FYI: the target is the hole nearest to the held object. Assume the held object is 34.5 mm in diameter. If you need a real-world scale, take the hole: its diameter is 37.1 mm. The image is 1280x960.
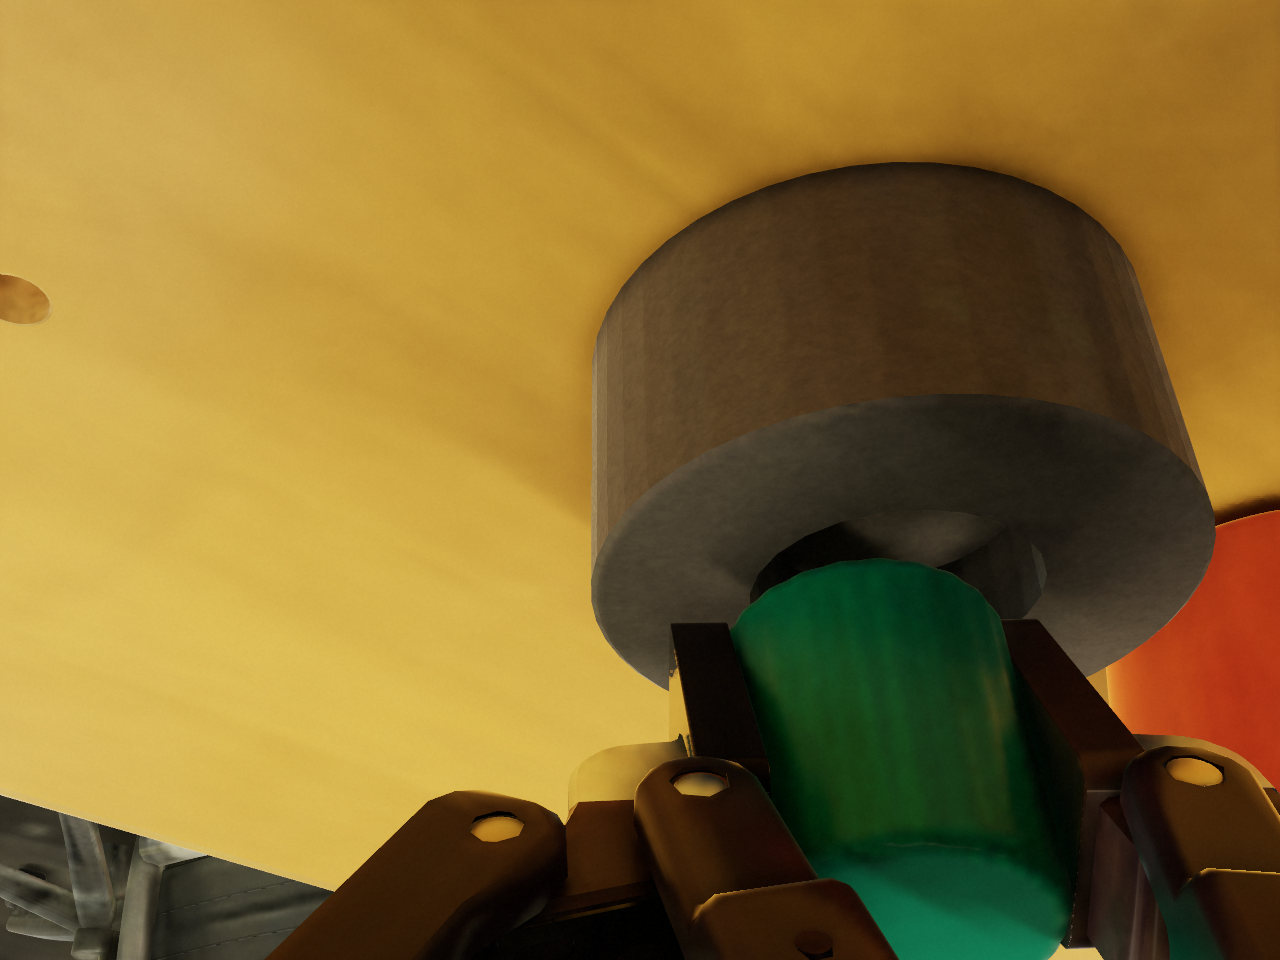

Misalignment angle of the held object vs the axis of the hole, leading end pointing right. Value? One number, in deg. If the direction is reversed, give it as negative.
-2
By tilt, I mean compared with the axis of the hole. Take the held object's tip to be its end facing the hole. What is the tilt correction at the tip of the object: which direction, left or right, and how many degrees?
Right, 2°
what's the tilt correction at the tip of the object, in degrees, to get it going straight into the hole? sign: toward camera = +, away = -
+13°
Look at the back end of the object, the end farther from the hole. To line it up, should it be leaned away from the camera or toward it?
Away
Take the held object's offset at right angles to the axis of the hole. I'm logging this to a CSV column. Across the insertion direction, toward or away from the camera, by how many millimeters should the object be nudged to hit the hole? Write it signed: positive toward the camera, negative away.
-3.4
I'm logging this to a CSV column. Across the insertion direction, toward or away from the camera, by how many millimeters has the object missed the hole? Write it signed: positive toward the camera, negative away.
3.4
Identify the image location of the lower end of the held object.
[859, 653]
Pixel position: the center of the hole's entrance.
[896, 594]
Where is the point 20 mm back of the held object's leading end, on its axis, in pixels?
[884, 788]
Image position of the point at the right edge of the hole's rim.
[1046, 575]
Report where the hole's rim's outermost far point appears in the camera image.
[904, 664]
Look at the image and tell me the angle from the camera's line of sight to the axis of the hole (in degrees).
59
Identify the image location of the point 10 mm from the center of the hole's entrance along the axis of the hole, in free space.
[906, 664]
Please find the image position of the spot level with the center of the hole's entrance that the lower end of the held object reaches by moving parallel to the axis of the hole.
[850, 585]
